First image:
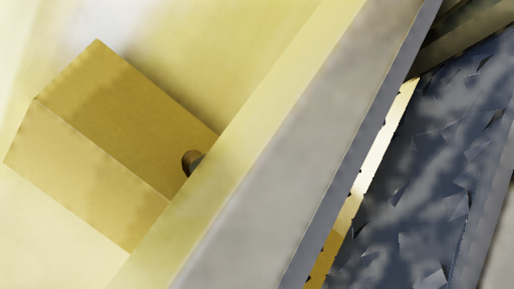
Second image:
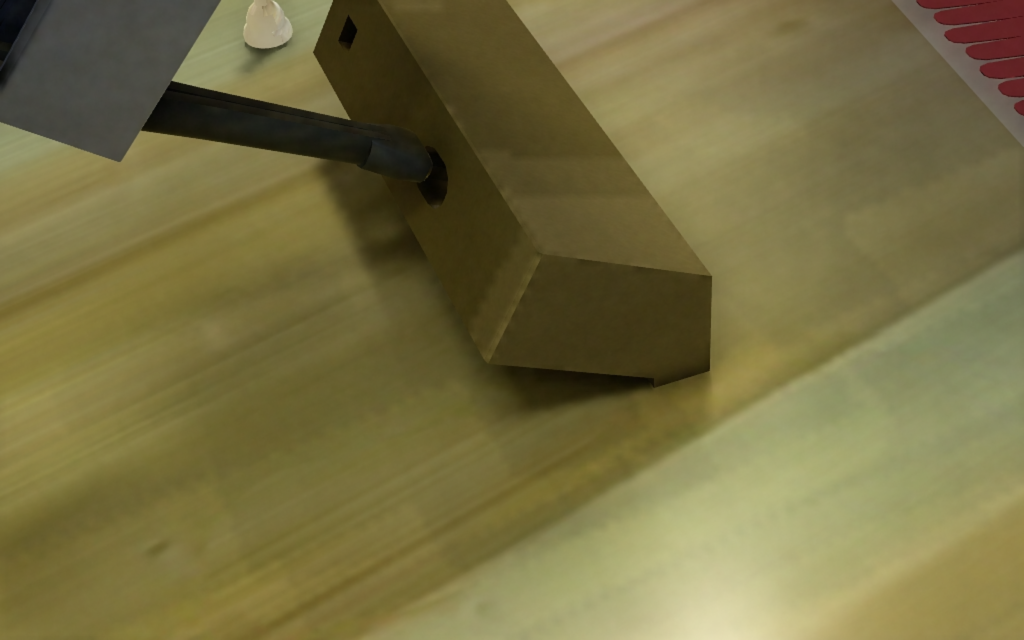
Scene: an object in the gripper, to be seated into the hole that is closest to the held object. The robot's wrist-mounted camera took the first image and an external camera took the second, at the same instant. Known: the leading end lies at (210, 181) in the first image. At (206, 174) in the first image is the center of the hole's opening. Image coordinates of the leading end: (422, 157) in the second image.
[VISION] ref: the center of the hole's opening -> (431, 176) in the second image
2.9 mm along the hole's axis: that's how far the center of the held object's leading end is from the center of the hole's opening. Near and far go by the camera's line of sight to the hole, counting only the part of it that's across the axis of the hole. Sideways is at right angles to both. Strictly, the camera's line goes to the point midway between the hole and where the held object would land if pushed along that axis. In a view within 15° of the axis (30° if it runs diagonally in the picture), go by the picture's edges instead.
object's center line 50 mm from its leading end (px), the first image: (346, 82)
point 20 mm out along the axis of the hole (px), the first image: (249, 141)
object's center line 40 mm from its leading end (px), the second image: (223, 121)
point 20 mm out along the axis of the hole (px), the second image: (336, 161)
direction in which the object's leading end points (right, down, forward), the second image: [0.84, 0.10, 0.54]
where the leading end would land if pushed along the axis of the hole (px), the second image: (435, 159)
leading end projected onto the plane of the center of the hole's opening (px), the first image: (204, 185)
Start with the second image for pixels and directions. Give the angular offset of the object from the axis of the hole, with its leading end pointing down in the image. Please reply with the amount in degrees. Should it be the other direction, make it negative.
+1
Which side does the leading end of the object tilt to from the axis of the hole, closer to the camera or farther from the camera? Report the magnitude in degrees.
farther, 1°
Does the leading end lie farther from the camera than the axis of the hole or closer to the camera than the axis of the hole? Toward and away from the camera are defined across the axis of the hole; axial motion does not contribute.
closer
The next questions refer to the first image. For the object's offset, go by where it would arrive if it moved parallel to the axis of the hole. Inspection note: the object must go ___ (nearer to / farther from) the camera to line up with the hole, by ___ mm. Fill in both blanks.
Farther from, 3 mm
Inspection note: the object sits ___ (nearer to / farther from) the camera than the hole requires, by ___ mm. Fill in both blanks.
Nearer to, 3 mm
